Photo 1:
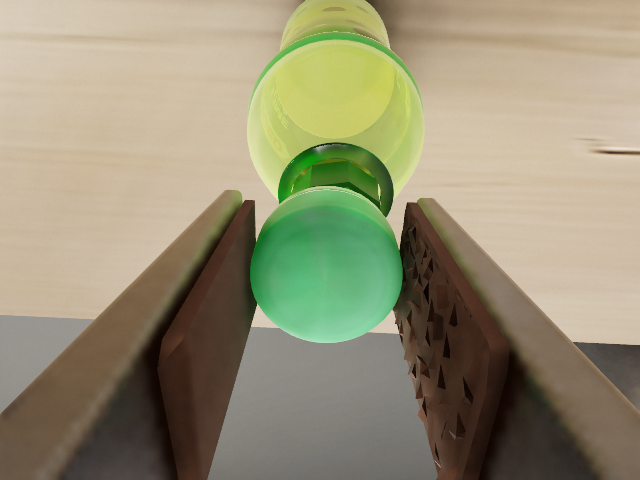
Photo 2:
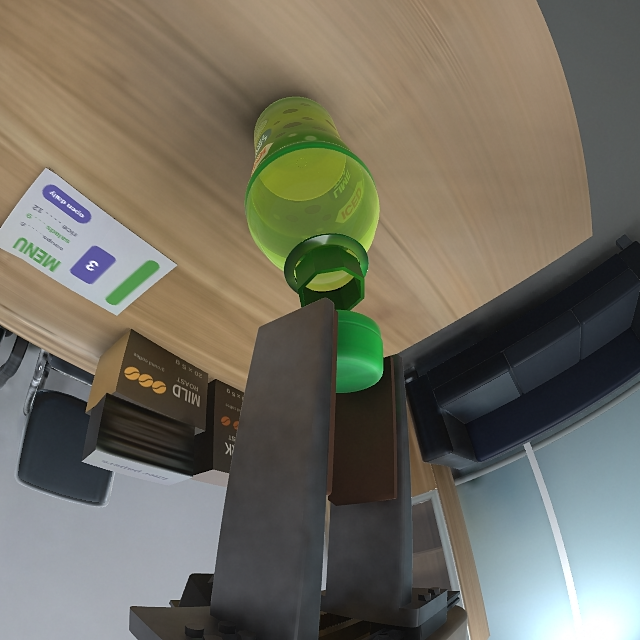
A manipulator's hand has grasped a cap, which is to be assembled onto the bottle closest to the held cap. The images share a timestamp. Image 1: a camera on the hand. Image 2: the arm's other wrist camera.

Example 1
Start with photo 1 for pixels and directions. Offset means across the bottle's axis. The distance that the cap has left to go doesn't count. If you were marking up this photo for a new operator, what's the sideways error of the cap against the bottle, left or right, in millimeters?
Left, 2 mm

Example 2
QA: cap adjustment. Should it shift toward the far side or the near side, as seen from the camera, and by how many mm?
Far side, 3 mm

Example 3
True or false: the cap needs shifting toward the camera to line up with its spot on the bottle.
False

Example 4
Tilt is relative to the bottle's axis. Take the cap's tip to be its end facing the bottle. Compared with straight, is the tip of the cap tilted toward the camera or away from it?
The tip is tilted 13° away from the camera.
